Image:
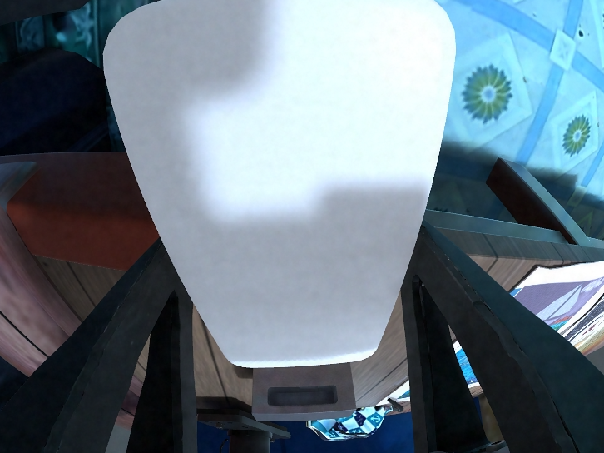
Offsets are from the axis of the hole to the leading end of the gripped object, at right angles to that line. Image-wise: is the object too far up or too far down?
Too far down
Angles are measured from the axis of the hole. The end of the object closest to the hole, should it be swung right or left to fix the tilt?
It should be swung left.
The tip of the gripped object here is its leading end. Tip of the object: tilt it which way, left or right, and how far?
3.1° to the left
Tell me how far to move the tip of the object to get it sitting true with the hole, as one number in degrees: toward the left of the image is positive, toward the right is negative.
3.1°
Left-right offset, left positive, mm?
3.7 mm
